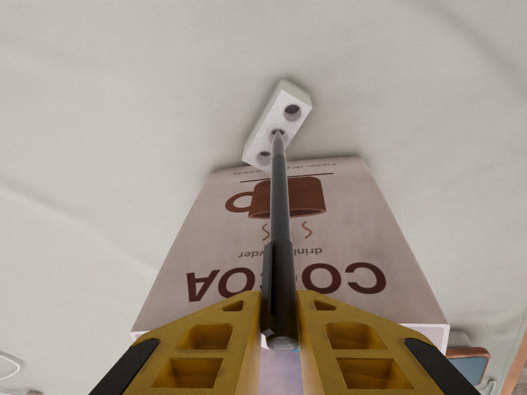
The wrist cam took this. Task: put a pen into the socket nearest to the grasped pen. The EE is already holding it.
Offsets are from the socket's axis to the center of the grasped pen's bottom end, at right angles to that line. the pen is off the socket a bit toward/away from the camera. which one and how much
toward, 6 mm

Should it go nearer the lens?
No

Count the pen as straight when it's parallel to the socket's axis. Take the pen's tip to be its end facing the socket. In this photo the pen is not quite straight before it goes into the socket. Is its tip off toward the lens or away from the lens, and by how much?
Toward the lens, 4°

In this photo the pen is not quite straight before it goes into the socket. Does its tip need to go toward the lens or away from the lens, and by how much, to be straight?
Away from the lens, 4°
